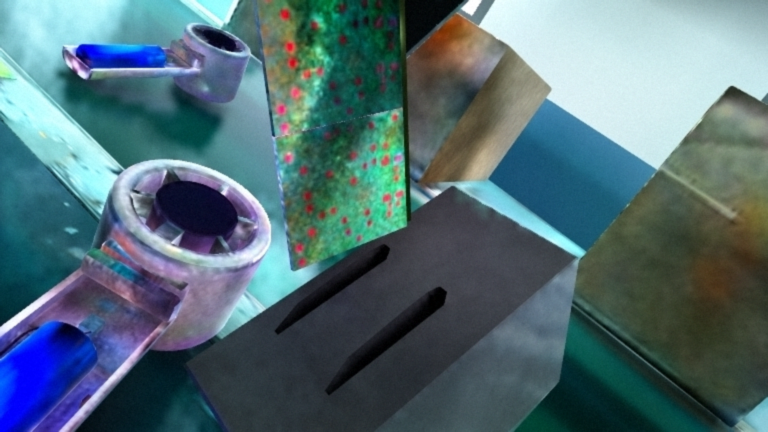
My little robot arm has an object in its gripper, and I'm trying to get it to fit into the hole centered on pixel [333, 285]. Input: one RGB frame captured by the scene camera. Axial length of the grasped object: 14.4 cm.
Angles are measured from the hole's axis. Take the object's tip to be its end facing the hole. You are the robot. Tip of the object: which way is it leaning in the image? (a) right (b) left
b
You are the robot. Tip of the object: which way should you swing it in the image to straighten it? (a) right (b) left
a
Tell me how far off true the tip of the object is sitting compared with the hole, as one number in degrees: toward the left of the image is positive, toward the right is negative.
9°
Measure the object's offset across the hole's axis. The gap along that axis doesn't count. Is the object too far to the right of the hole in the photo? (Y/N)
Y
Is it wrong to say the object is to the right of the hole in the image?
No
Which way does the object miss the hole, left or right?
right
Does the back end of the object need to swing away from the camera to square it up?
No
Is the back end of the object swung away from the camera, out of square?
Yes
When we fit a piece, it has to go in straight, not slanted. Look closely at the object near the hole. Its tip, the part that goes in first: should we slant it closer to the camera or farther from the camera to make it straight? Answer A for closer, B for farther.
B
